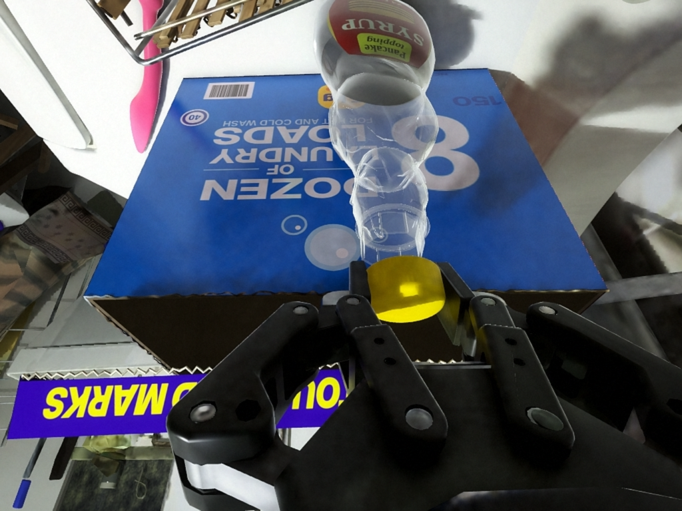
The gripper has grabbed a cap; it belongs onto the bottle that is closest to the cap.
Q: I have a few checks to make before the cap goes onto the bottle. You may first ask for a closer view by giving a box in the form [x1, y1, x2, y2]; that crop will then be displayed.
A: [350, 220, 480, 350]
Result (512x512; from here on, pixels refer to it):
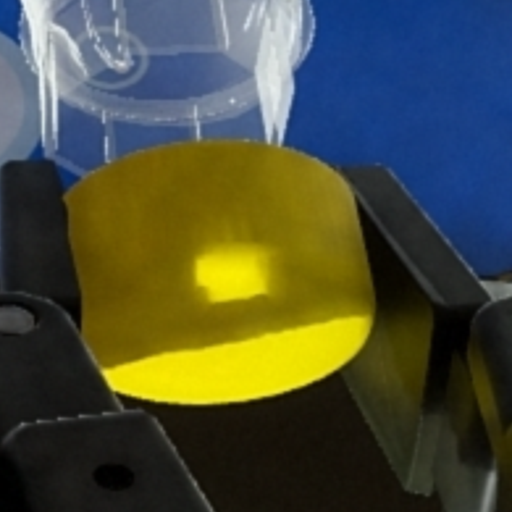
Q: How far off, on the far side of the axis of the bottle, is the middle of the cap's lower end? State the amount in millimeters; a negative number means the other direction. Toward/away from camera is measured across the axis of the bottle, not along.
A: +6.4
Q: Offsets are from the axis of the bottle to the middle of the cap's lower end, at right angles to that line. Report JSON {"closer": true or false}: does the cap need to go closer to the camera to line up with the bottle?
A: {"closer": true}
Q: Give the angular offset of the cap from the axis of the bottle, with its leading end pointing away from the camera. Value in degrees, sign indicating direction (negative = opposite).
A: 0
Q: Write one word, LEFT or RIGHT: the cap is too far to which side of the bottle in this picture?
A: RIGHT
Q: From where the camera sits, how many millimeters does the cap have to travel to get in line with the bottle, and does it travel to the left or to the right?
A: 2.7 mm, to the left
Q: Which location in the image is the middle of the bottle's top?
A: (165, 124)
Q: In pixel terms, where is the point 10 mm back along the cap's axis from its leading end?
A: (211, 298)
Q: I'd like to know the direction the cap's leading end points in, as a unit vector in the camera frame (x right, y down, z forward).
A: [-0.02, -0.81, 0.58]
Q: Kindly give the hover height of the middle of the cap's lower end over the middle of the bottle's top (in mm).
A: 10.0
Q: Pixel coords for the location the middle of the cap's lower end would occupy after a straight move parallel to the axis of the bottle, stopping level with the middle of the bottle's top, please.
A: (191, 152)
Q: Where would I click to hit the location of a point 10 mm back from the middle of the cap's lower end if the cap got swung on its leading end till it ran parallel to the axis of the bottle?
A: (210, 298)
